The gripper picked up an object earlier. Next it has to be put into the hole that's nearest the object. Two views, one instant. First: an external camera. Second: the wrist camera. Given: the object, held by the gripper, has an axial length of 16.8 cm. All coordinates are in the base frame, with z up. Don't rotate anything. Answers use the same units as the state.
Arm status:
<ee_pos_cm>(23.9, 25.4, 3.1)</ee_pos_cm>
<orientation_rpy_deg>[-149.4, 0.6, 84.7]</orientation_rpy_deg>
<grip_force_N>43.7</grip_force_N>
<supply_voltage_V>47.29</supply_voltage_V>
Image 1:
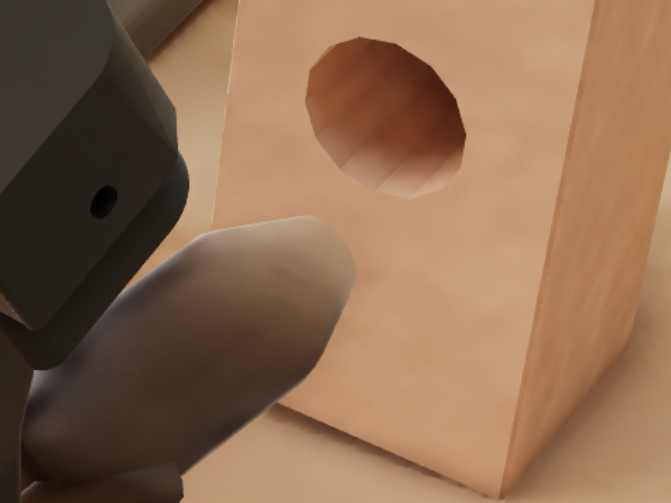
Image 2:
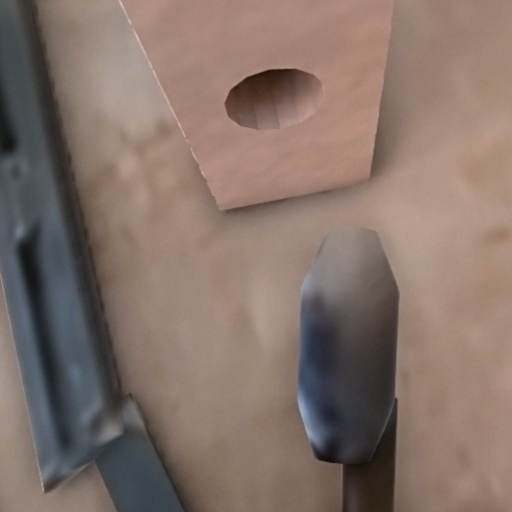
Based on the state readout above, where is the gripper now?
(23.9, 25.4, 3.1)
